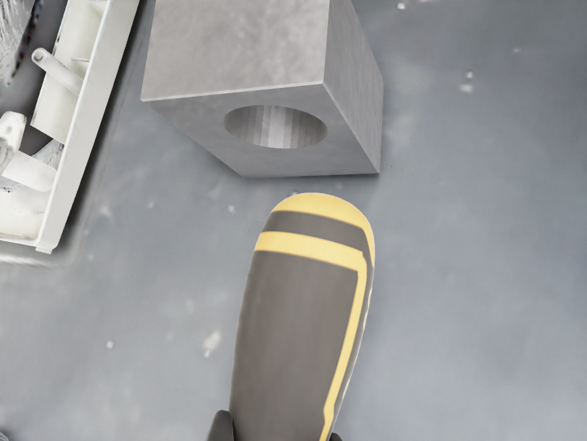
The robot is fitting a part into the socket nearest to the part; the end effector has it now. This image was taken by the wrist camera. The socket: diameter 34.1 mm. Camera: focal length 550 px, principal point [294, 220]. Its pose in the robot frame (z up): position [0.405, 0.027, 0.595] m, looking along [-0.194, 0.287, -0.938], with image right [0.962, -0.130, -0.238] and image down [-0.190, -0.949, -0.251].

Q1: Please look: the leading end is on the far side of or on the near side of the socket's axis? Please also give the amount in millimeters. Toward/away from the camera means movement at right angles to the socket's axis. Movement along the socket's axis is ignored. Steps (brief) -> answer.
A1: Leading end at [327, 197], socket at [275, 128]
Gap along the axis ≈ 28.5 mm
Pushed straight in, it lands at [334, 99]
Its miss has a component of 33.6 px to the near side
Scale that way ≈ 1.4 px/mm
Offset = 33.6 / 1.4 = 24.0 mm
Answer: 24.0 mm to the near side

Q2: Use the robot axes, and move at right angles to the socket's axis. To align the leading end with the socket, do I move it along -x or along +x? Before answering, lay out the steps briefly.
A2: Move right ≈ -17.0 mm, along [0.94, -0.21, -0.26]
Move to the far side ≈ 23.9 mm, along [-0.25, 0.06, -0.97]
x: -17.0 × 0.94 + 23.9 × -0.25 = -22.0 mm
Answer: -x

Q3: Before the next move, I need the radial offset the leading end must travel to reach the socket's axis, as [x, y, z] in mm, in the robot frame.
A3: [-22.1, 4.9, -18.7]

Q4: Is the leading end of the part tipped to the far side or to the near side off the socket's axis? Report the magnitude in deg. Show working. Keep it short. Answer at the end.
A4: If it were straight, the part would be seen about 74° from end-on
It's seen about 76° from end-on
Its tail end leans 76 - 74 = 2° to the far side, so its leading end points to the near side
Answer: 2° to the near side

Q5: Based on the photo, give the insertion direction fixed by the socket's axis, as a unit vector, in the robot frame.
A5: [0.22, 0.98, 0.00]

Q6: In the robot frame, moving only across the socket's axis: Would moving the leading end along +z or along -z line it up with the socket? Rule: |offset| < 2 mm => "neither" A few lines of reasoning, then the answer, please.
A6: Move right ≈ -17.0 mm, along [0.94, -0.21, -0.26]
Move to the far side ≈ 23.9 mm, along [-0.25, 0.06, -0.97]
z: -17.0 × -0.26 + 23.9 × -0.97 = -18.8 mm
Answer: -z

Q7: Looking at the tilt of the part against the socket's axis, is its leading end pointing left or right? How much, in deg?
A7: 9° right

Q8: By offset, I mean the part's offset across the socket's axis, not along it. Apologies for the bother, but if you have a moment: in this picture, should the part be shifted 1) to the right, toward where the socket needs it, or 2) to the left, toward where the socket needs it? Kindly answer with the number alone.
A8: 2

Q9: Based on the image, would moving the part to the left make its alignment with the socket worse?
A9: No

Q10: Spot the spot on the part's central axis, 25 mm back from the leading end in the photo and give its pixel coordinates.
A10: [306, 288]

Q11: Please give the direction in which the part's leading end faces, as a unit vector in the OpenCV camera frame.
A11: [0.23, -0.95, 0.19]

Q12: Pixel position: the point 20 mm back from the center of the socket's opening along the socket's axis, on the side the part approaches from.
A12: [269, 187]

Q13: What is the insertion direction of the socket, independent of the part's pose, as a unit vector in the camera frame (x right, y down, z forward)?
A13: [0.08, -0.97, 0.24]

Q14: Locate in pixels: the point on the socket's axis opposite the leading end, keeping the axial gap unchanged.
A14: [267, 214]
